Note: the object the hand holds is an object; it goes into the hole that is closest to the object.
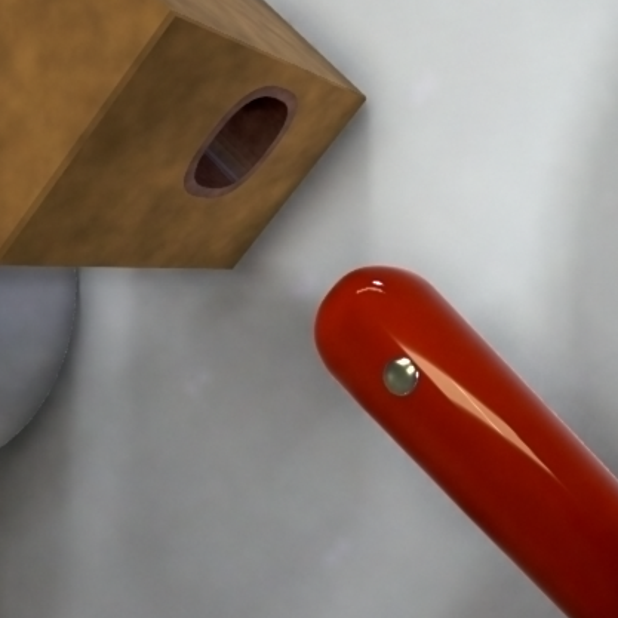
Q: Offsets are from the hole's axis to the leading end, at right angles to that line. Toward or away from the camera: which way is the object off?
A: Toward the camera
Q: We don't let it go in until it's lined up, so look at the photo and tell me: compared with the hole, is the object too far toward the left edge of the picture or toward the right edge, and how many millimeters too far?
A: Toward the left edge, 5 mm
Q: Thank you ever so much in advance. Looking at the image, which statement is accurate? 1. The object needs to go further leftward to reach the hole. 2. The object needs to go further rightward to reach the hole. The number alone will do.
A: 2
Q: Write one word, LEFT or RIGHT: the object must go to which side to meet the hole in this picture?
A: RIGHT
